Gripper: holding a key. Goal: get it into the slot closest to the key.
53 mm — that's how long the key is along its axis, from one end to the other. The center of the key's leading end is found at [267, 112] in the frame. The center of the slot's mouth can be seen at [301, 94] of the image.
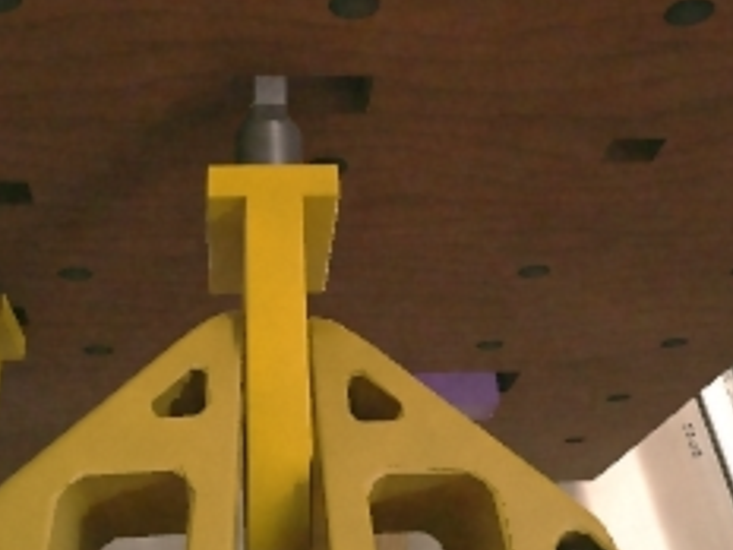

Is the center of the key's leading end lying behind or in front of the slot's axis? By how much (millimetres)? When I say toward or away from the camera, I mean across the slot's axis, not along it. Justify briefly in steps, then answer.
Leading end at [267, 112], slot at [301, 94]
Gap along the axis ≈ 4.6 mm
Pushed straight in, it lands at [267, 80]
Its miss has a component of 13.7 px toward the viewer
Scale that way ≈ 4.1 px/mm
Offset = 13.7 / 4.1 = 3.3 mm
Answer: In front, 3.3 mm

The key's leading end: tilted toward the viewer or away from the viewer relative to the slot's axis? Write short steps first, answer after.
If it were straight, the key would be seen about 60° from end-on
It's seen about 56° from end-on
Its back end leans 60 - 56 = 4° toward the viewer, so its leading end points away from the viewer
Answer: Away

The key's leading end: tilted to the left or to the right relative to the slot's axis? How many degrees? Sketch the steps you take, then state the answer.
Leading end at [267, 112]
50 mm back along its center line: [276, 539]
If it were straight, that would be at [267, 546]
The difference has a component of 9.1 px to the right
At about 10.21 px/mm, that's 9.1 / 10.21 = 0.9 mm
Its back end leans asin(0.9 / 50) = 1° that way, so its leading end points to the left
Answer: Left, 1°
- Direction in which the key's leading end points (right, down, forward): [-0.07, -0.80, 0.60]
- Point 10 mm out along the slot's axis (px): [302, 162]
